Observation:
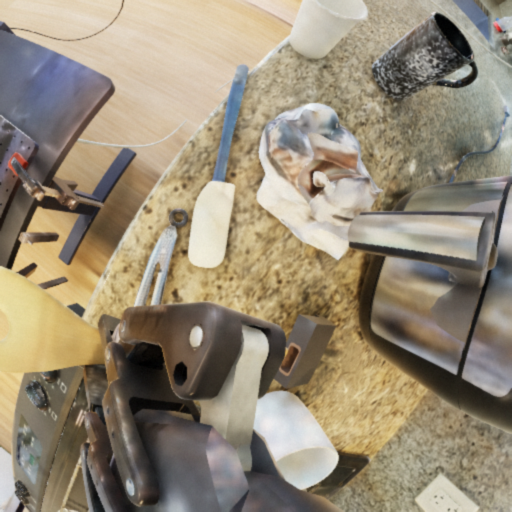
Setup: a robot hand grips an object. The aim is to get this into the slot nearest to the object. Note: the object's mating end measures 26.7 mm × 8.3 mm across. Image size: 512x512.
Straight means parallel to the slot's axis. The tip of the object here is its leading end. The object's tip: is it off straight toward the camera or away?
Away, by 6°.
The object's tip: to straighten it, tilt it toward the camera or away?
Toward, by 6°.
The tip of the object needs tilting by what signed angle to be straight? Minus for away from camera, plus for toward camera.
+6°
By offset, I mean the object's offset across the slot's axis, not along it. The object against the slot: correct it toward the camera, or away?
toward the camera
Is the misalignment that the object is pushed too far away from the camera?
Yes
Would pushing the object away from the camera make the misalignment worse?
Yes
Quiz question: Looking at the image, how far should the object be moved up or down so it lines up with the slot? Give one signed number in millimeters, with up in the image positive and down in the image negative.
-3.2 mm
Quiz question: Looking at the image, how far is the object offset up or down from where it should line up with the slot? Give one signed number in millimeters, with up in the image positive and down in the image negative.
+3.2 mm
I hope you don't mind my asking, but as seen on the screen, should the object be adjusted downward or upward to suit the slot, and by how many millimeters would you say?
Downward, 3.2 mm
